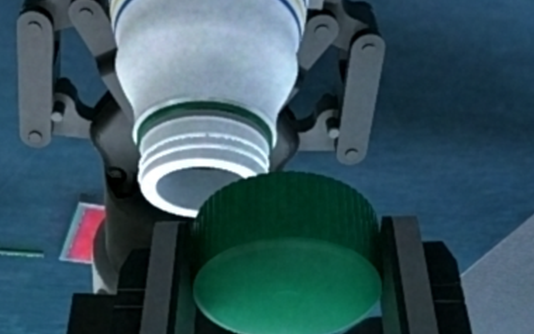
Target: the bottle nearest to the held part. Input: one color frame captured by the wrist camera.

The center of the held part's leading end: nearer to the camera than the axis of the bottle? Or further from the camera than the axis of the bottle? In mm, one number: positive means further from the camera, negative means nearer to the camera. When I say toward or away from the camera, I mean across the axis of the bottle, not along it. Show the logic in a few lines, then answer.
Leading end at (284, 232), bottle at (203, 190)
Gap along the axis ≈ 23.3 mm
Pushed straight on, it lands at (282, 144)
Its miss has a component of 45.6 px nearer to the camera
Scale that way ≈ 1.93 px/mm
Offset = 45.6 / 1.93 = 23.6 mm
Answer: -23.6
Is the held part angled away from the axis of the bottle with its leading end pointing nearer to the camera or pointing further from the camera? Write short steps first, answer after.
If it were straight, the held part would be seen about 65° from end-on
It's seen about 52° from end-on
Its tail end leans 65 - 52 = 13° nearer to the camera, so its leading end points further from the camera
Answer: Further
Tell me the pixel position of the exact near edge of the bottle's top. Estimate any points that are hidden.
(200, 157)
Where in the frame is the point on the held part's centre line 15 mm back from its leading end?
(286, 288)
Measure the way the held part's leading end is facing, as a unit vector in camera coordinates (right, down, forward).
[0.03, -0.78, 0.63]
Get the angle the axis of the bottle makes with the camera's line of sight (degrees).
62°
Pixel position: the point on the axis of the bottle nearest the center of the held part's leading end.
(201, 270)
